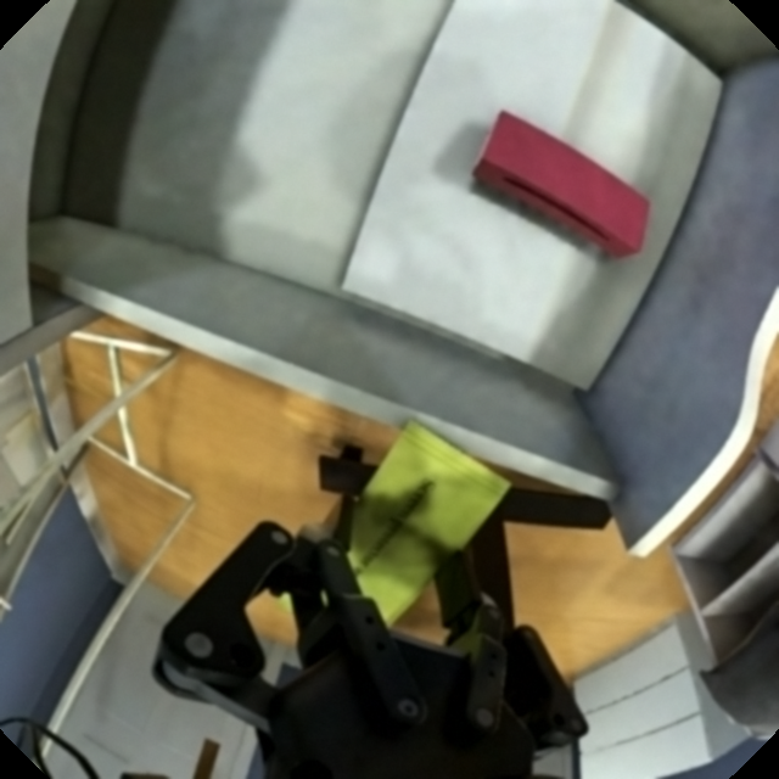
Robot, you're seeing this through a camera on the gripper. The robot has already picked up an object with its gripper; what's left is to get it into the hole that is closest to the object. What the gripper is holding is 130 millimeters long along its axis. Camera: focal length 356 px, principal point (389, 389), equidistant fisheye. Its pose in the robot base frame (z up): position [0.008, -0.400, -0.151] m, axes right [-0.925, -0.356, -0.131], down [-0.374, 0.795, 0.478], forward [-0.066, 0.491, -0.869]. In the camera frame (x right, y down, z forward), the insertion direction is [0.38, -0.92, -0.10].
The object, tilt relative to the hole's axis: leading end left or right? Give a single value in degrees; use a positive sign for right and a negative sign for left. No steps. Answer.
+11

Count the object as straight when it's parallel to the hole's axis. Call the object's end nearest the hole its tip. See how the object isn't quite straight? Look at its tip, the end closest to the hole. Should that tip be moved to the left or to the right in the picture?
Left

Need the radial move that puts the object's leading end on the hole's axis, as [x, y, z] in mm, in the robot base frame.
[-1.1, 0.1, -0.3]

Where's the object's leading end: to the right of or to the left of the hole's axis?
left

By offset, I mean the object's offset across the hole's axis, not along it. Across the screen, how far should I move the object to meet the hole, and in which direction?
0.9 mm to the right

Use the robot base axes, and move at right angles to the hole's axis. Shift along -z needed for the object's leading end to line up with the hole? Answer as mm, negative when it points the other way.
+0.3

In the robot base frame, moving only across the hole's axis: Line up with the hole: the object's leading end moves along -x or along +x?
-x
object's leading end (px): (465, 453)
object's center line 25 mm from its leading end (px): (432, 497)
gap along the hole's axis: 124.9 mm
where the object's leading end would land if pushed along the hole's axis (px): (559, 206)
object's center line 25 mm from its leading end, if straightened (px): (441, 502)
